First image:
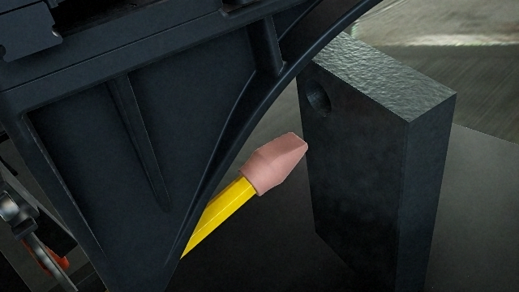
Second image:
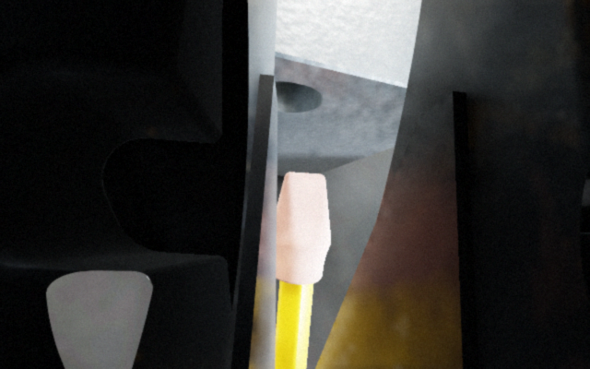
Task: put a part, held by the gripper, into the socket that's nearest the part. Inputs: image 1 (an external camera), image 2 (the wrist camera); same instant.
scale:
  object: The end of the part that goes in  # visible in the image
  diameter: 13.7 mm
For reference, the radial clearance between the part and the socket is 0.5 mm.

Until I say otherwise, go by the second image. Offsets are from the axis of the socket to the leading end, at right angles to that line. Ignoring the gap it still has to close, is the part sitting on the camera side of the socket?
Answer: No
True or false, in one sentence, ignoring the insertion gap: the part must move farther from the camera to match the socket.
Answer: False, it must not move farther from the camera.
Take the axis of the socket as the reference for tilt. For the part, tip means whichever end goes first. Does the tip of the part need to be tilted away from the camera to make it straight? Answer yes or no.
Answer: yes
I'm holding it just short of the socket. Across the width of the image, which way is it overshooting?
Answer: To the right.
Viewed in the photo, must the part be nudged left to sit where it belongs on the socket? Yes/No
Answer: Yes
